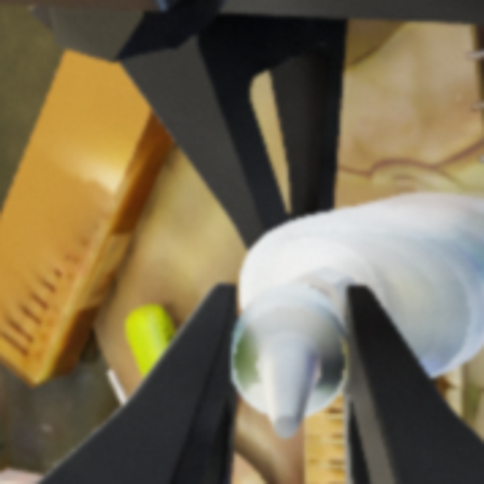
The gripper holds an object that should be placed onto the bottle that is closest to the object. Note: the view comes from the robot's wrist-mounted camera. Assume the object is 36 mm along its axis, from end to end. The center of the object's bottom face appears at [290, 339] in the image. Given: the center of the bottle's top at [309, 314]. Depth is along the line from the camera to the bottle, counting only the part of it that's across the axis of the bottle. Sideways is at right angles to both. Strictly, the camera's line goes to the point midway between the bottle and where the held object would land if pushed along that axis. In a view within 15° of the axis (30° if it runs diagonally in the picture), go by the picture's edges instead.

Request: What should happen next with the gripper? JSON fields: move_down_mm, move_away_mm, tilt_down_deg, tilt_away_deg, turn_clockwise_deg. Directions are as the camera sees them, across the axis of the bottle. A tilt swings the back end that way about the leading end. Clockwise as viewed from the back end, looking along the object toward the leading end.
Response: {"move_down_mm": -2.1, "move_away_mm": -1.5, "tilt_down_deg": -12, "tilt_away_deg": 22, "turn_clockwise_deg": 0}
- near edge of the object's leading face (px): [339, 310]
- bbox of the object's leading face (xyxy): [234, 283, 347, 395]
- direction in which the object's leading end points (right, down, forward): [-0.01, -0.02, 1.00]
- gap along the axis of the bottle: 6.0 mm
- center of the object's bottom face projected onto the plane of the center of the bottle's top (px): [307, 330]
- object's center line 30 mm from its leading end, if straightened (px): [174, 399]
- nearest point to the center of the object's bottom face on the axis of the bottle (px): [292, 322]
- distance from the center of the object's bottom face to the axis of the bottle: 2.6 mm
